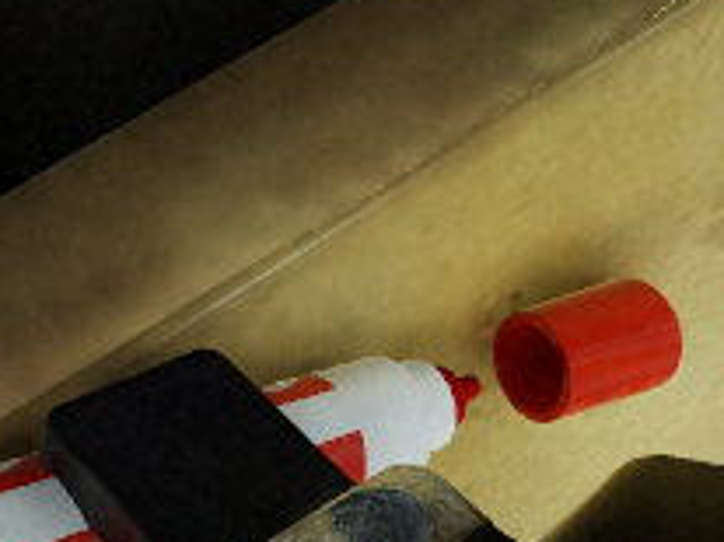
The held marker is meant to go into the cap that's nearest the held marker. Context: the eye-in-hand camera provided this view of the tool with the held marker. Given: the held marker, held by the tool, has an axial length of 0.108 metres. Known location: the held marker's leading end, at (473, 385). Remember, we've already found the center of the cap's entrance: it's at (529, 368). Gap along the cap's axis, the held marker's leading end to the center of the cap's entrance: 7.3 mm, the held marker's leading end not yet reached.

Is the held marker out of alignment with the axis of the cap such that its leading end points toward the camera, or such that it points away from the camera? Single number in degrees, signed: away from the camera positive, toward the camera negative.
7
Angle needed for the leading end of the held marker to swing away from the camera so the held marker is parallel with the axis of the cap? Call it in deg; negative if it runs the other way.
-7
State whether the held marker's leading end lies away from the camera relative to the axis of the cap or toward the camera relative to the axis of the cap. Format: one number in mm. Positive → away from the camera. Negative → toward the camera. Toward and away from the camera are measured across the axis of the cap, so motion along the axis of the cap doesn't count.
4
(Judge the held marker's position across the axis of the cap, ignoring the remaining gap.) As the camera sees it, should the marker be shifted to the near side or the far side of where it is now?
the near side
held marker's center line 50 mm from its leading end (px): (156, 500)
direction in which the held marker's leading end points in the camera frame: [0.75, -0.18, 0.64]
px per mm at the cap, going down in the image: 7.0
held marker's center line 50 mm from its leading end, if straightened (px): (136, 495)
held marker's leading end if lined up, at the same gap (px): (490, 380)
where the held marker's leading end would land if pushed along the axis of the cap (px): (511, 373)
